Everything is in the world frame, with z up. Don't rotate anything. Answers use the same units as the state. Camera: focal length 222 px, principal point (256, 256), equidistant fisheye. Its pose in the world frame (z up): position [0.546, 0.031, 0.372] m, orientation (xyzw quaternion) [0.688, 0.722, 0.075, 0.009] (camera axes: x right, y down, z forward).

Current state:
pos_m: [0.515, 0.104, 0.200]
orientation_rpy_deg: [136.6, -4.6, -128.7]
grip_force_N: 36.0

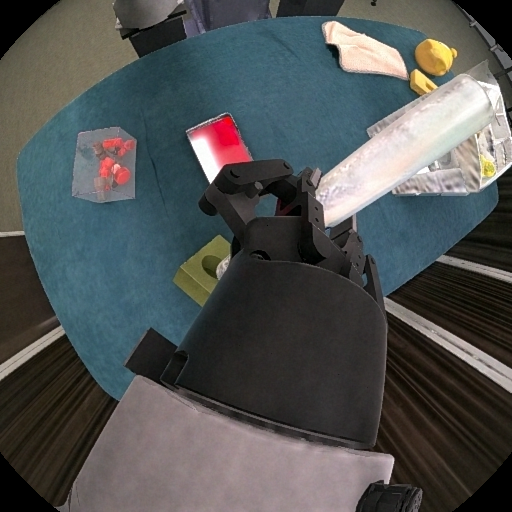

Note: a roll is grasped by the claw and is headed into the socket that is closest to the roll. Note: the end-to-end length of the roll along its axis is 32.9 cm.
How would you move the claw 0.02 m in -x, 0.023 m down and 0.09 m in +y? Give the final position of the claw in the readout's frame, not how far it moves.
[0.495, 0.194, 0.177]
